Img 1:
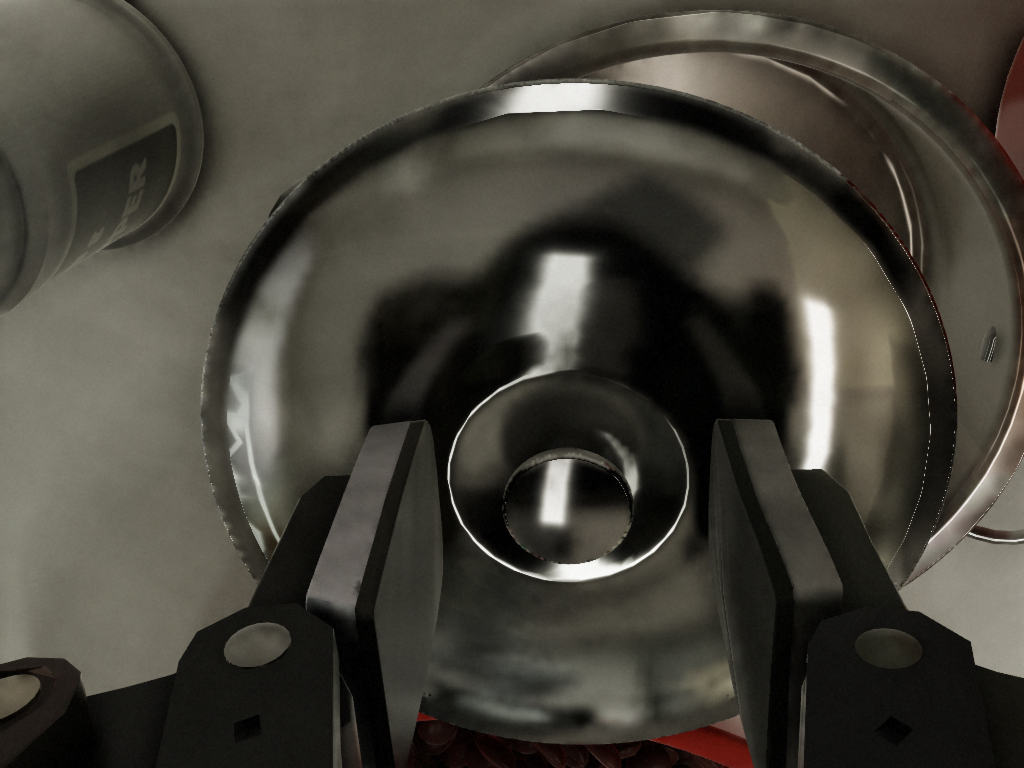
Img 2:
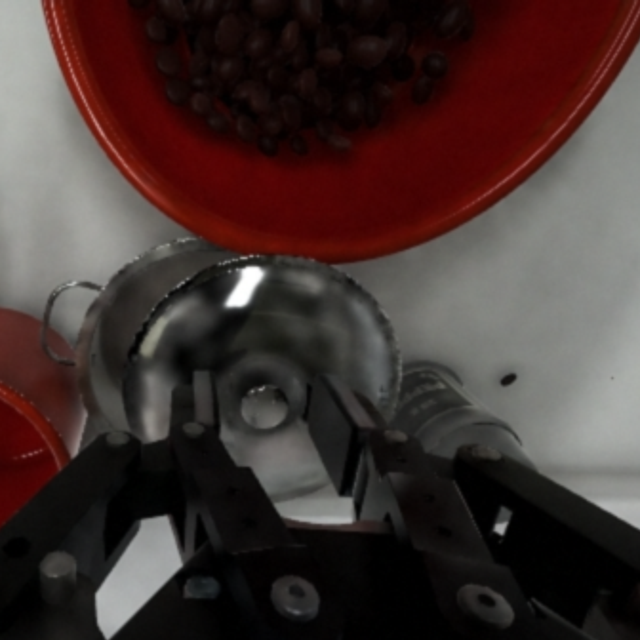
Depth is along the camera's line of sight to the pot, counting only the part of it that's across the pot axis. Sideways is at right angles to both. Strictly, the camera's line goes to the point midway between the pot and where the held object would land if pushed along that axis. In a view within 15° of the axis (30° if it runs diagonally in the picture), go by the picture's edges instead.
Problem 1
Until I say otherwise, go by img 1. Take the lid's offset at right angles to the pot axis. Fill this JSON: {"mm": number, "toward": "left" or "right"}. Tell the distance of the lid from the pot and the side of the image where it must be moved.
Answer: {"mm": 16.3, "toward": "right"}
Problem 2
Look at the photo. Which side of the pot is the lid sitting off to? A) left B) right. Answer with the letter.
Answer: A
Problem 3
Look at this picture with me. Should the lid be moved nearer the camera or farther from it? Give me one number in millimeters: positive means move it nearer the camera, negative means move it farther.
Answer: +0.7 mm
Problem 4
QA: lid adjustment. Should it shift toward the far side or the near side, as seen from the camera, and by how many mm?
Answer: Near side, 0.7 mm
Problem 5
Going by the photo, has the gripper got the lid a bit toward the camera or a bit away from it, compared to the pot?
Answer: A bit away from the camera, 0.7 mm.
